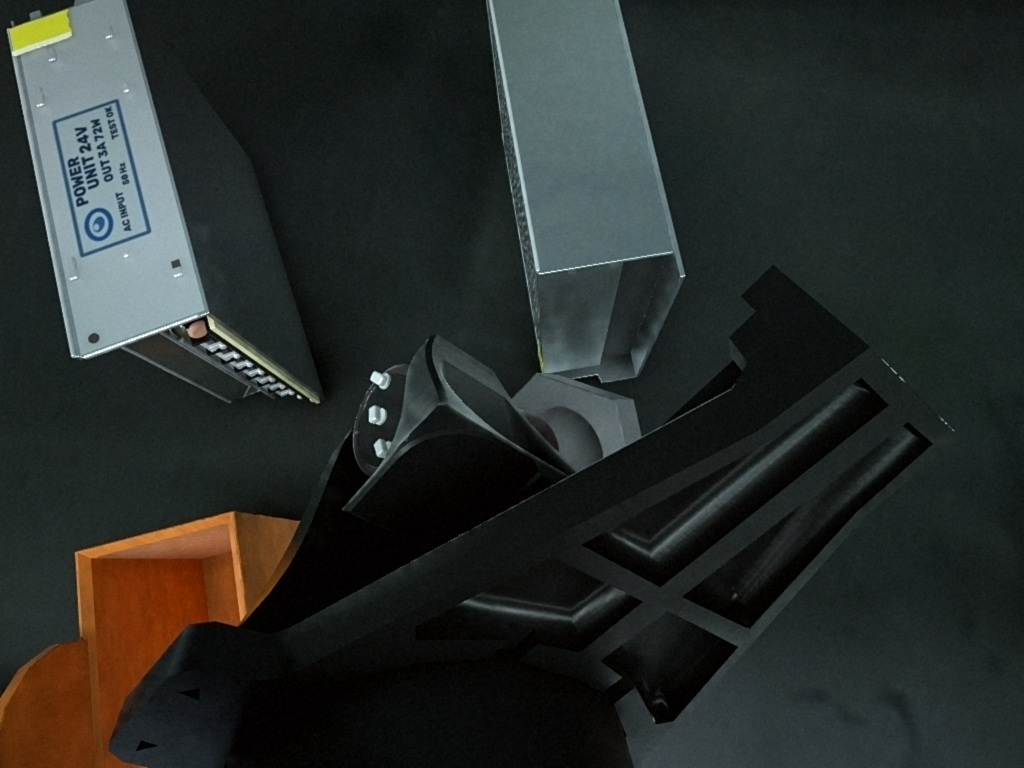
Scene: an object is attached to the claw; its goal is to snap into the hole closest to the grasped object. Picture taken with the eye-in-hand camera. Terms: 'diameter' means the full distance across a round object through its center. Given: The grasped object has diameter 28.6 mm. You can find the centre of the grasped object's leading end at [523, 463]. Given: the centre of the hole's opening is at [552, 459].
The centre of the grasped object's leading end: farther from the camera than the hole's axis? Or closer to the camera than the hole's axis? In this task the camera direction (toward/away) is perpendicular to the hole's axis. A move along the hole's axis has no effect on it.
farther

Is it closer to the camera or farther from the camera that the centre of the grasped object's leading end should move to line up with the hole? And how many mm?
3.2 mm closer

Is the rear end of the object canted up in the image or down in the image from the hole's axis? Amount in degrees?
18 degrees up

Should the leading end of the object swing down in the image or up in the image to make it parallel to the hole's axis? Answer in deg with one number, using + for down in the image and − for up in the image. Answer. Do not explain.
-18

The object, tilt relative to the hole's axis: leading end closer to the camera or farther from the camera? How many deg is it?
12 degrees closer

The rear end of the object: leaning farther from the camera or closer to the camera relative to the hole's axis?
farther

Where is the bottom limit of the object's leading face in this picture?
[521, 511]

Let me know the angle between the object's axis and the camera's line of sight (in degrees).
44

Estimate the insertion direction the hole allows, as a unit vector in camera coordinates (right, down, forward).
[0.49, 0.03, 0.87]

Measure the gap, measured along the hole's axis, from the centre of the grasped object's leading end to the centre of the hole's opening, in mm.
13.2

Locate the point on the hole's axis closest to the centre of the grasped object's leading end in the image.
[532, 463]

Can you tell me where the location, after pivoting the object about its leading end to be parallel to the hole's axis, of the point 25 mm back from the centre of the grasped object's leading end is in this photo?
[477, 470]

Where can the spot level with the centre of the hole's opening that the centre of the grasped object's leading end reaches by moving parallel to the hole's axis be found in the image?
[543, 459]
